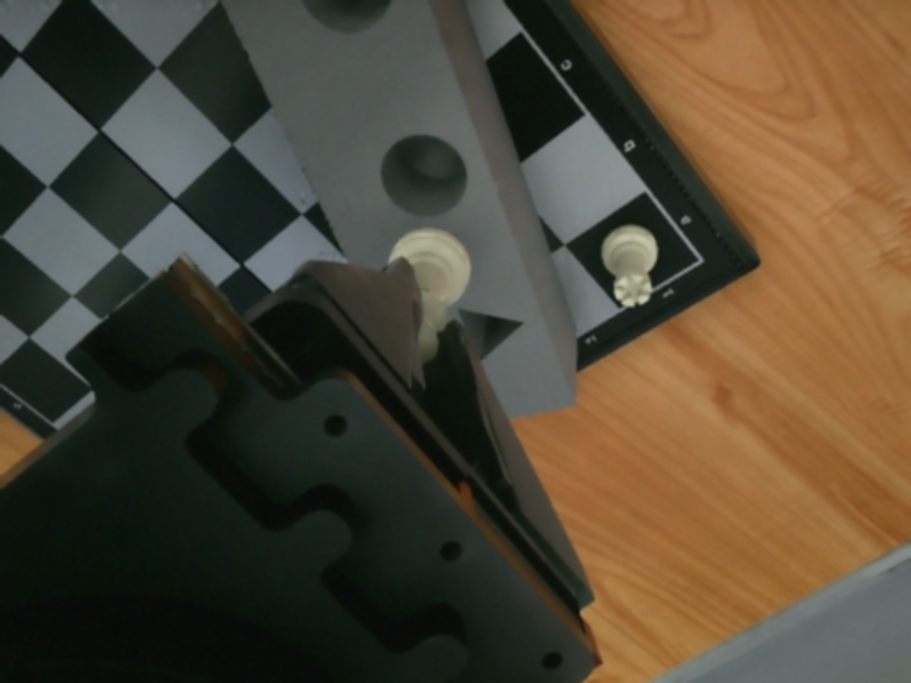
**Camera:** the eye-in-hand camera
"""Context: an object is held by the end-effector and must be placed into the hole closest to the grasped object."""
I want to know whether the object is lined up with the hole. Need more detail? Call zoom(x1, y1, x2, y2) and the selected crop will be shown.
zoom(320, 10, 590, 280)
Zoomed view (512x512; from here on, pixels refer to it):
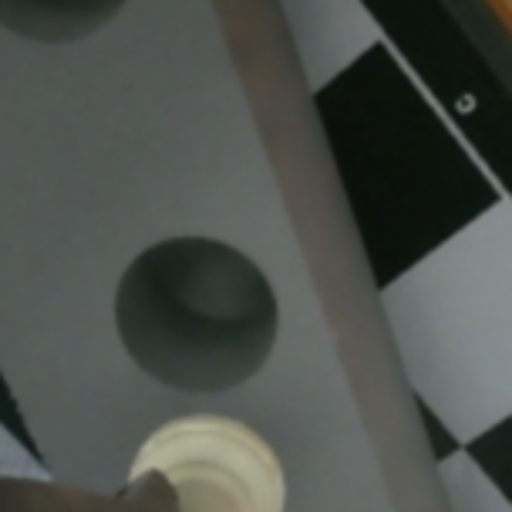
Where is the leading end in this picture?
[208, 485]
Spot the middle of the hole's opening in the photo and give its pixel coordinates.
[196, 316]
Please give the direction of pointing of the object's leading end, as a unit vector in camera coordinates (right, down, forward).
[0.10, -0.50, 0.86]
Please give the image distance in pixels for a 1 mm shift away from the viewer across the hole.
6.6
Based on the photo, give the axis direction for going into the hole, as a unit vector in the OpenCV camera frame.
[0.13, -0.56, 0.82]
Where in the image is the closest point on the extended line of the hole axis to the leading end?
[158, 414]
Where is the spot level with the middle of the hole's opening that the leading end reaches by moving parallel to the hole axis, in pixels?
[240, 382]
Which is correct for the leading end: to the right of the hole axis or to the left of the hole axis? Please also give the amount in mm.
9 mm right
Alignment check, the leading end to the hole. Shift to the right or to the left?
Left
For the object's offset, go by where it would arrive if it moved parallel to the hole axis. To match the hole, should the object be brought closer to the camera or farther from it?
Closer
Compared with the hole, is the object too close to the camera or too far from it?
Too far
